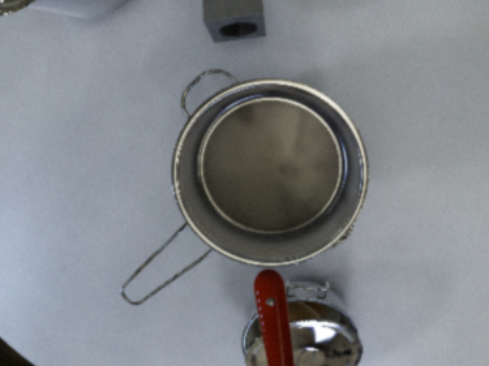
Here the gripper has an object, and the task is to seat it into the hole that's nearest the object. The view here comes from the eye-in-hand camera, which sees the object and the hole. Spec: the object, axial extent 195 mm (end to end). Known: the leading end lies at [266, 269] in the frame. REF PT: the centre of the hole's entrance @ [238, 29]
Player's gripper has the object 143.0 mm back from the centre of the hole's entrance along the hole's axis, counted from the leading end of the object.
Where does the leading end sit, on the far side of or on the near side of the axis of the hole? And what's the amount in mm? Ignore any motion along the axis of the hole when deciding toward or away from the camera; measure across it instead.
2.1 mm to the near side

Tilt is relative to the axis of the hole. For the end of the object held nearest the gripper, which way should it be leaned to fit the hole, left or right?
left

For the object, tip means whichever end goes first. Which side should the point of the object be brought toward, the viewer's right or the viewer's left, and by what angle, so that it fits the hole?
The viewer's right, 4°

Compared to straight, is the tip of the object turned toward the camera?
No

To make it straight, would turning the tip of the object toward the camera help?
Yes

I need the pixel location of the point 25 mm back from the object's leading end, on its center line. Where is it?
[273, 312]

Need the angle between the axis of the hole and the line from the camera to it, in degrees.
61

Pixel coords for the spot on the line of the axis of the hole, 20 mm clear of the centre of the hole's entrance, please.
[240, 58]

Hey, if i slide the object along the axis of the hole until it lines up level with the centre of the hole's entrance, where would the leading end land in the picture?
[245, 27]

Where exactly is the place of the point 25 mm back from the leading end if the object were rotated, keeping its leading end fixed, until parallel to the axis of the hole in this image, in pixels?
[270, 311]
